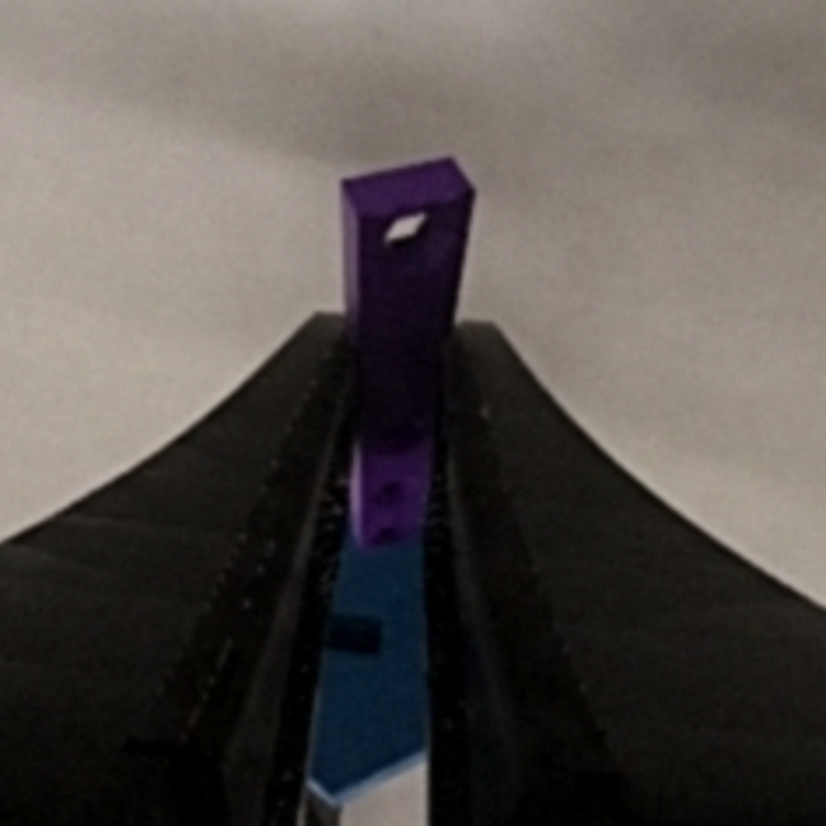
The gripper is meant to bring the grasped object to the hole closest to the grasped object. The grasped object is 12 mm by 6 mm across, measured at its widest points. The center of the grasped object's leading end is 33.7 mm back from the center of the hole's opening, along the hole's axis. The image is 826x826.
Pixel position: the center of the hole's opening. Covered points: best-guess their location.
(349, 633)
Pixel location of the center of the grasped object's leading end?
(385, 532)
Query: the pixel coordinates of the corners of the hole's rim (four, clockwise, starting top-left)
(320, 611), (382, 618), (378, 655), (315, 648)
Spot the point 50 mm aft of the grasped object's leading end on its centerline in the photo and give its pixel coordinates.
(394, 389)
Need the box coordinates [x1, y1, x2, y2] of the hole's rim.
[315, 611, 382, 655]
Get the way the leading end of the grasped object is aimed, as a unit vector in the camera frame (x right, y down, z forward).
[0.02, 0.60, 0.80]
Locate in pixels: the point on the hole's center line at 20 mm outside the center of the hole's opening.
(345, 603)
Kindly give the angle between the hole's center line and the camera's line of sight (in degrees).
16°
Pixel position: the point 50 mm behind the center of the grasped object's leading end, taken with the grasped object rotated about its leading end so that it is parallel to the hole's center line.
(388, 380)
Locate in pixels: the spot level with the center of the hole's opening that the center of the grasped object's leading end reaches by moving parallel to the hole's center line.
(384, 592)
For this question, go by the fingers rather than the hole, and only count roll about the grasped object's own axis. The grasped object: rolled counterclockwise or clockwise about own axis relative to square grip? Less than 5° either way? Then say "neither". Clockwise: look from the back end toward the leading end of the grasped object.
counterclockwise
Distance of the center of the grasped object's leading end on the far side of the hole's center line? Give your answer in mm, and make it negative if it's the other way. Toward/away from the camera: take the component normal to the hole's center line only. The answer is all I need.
8.9
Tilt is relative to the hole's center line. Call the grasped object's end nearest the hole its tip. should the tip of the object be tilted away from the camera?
no
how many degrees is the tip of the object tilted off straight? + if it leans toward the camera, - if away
-2°
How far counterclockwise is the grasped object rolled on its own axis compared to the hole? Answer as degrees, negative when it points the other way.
24
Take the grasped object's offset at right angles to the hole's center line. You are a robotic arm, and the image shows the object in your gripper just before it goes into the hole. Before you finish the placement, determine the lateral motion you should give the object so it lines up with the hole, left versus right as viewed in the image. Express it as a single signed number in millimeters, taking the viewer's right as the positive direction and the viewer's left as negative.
-8.5 mm
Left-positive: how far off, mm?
-8.5 mm
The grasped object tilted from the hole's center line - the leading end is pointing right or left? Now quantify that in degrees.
left, 1°
